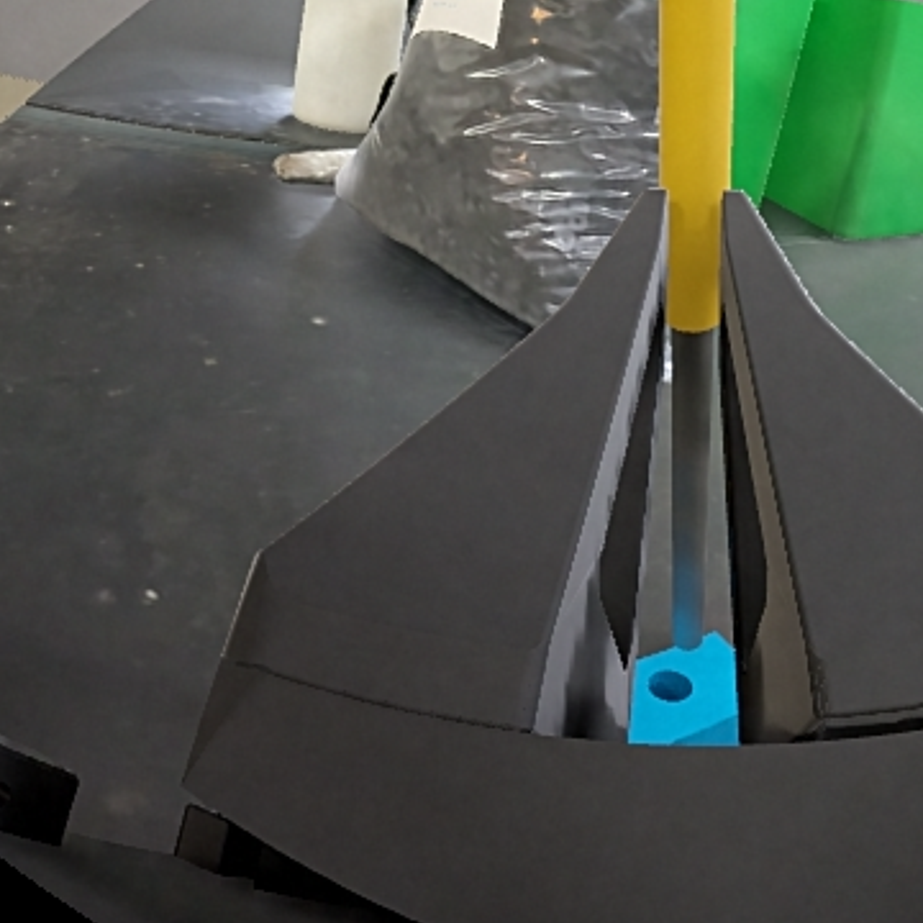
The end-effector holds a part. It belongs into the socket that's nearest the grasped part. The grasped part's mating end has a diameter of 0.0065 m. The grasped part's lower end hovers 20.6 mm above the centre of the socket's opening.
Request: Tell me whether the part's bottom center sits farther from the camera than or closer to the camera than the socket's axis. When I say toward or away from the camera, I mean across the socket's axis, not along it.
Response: closer

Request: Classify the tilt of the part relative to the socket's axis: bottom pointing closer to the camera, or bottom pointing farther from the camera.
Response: farther
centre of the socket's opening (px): (670, 685)
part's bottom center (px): (688, 640)
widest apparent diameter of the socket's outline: 46 px
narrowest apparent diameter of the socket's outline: 31 px
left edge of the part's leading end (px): (673, 638)
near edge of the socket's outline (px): (665, 701)
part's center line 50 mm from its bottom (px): (690, 502)
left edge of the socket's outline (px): (647, 680)
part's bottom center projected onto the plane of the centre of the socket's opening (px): (672, 690)
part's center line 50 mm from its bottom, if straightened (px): (734, 480)
